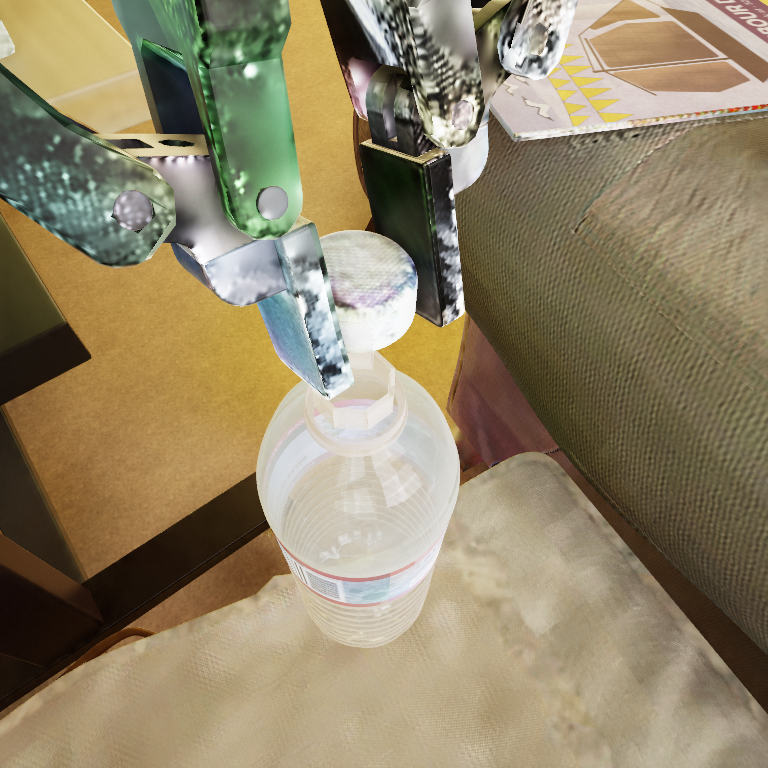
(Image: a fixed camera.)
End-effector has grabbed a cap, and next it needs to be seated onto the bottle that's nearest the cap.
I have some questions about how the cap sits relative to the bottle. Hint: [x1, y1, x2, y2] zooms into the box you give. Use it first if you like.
[230, 250, 470, 490]
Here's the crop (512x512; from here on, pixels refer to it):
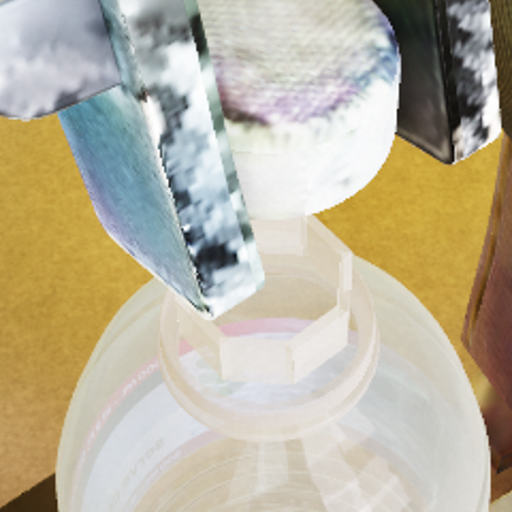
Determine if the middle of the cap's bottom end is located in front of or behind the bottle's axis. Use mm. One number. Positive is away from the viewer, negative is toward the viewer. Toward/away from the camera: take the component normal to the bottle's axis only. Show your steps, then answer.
Lower end at (266,117), bottle at (264,275)
Gap along the axis ≈ 22.8 mm
Pushed straight on, it lands at (271,246)
Its miss has a component of 29.0 px away from the viewer
Scale that way ≈ 6.95 px/mm
Offset = 29.0 / 6.95 = 4.2 mm
So: 4.2
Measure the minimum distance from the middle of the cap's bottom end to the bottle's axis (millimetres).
4.3
